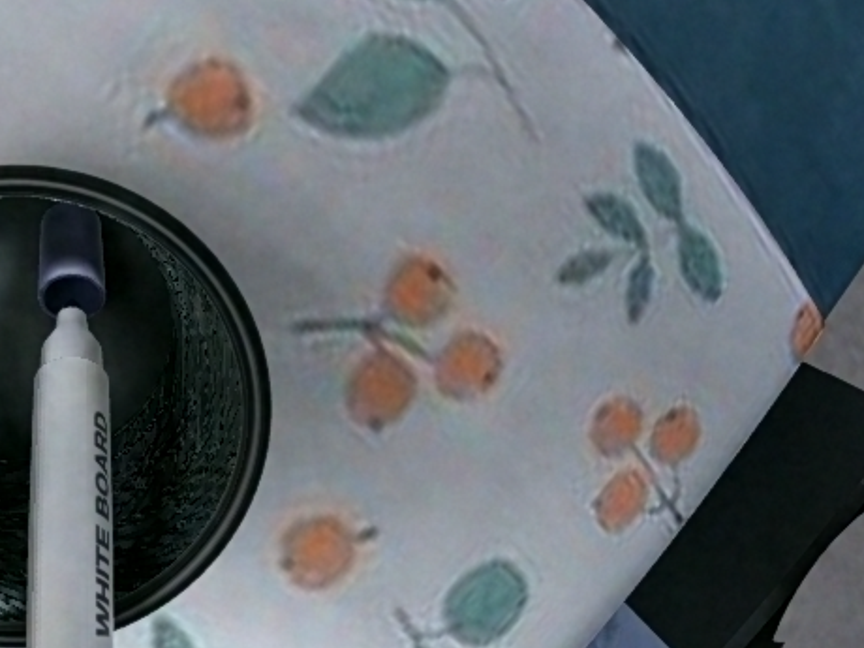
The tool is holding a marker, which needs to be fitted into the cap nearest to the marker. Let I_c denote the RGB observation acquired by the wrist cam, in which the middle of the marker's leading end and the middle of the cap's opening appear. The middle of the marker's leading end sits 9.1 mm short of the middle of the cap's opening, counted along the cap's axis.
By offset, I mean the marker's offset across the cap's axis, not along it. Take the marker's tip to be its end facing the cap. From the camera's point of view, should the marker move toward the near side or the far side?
Toward the far side.
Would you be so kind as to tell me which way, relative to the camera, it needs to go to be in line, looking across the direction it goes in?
Away from the camera
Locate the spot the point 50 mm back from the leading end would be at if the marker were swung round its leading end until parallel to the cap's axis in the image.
(74, 472)
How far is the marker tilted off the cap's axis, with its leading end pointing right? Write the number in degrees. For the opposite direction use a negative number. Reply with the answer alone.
1
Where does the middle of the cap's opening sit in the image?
(72, 298)
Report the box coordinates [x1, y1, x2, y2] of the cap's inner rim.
[43, 276, 100, 318]
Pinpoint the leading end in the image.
(71, 300)
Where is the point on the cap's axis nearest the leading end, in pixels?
(72, 323)
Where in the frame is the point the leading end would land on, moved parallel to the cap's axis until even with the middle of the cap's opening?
(71, 275)
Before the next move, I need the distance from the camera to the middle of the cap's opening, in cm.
23.1 cm
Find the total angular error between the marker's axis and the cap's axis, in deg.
1°
